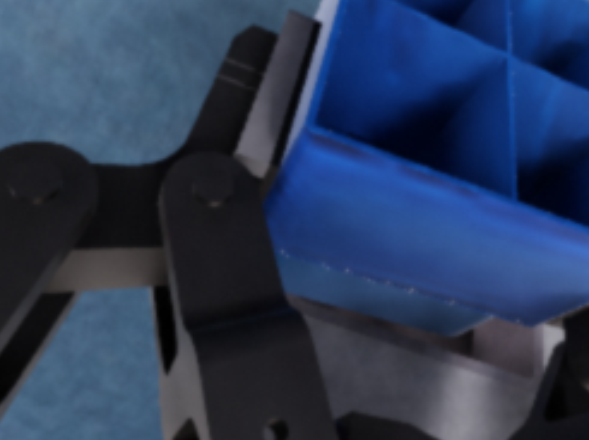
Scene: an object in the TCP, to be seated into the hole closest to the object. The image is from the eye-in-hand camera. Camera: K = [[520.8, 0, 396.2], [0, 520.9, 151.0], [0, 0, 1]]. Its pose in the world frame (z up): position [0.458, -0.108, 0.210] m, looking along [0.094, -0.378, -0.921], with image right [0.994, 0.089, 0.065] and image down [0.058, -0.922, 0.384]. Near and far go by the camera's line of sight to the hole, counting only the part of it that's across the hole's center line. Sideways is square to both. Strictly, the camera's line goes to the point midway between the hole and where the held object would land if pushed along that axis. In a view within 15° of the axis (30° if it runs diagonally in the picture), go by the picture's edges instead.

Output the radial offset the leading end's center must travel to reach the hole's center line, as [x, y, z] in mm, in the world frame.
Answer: [18.9, -6.3, -1.6]
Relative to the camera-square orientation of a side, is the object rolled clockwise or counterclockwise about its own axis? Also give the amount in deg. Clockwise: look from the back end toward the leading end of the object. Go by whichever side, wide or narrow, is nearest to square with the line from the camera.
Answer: counterclockwise, 28.1°
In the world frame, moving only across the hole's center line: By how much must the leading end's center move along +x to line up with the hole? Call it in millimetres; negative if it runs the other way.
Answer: 18.9
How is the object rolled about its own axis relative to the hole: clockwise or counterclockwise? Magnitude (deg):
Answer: counterclockwise, 4.2°
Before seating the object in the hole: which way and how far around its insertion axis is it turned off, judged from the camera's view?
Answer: counterclockwise 4.2°
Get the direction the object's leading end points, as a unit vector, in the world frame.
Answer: [-0.32, -0.79, -0.51]
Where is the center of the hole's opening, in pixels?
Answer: [438, 228]
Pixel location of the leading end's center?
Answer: [377, 202]
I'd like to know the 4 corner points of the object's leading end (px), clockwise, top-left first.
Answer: [294, 79], [476, 151], [472, 344], [231, 278]
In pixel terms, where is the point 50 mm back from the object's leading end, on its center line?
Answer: [480, 87]
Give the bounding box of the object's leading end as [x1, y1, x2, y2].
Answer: [231, 79, 476, 344]
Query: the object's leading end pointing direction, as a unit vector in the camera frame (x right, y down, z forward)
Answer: [-0.43, 0.52, 0.74]
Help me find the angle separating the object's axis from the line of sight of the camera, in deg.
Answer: 36.3°
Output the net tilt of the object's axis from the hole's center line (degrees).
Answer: 0.9°
